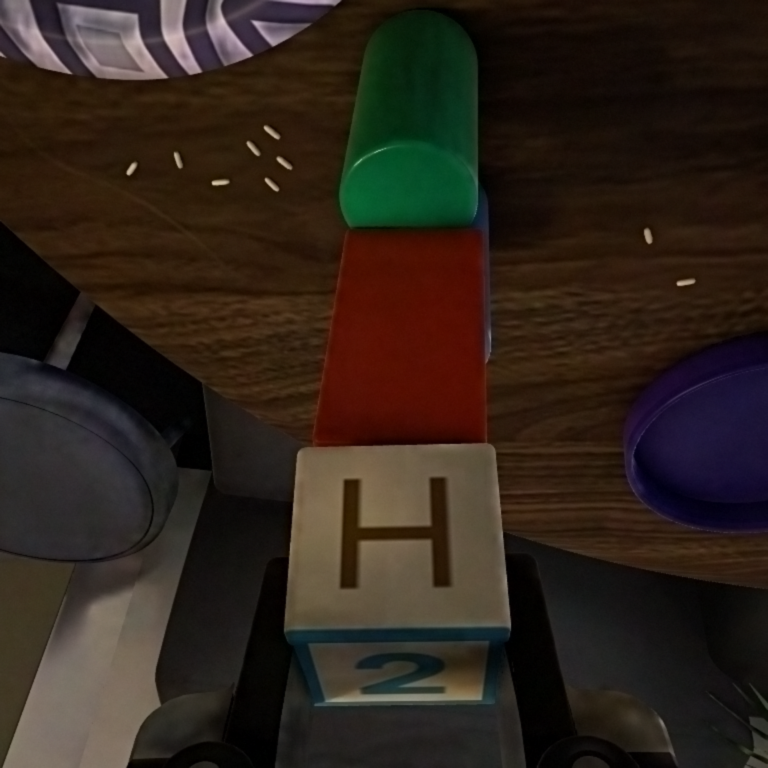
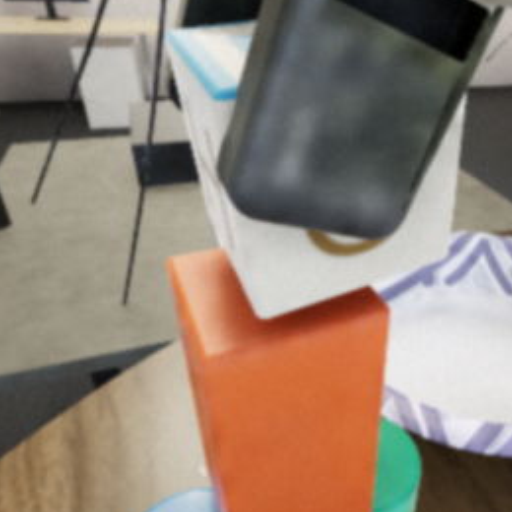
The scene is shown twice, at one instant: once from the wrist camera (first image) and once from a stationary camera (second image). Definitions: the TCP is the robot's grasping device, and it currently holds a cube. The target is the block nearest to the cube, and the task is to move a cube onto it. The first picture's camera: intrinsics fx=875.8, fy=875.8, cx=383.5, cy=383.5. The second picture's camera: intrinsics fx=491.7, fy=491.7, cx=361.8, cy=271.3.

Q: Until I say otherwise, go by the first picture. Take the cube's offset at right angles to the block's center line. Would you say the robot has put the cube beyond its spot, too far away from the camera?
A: No

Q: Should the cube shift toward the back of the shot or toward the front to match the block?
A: Toward the back

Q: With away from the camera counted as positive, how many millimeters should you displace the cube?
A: 8.7 mm

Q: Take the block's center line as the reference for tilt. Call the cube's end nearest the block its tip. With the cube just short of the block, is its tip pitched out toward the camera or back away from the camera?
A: Out toward the camera

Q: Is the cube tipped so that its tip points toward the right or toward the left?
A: Its tip points toward the left.
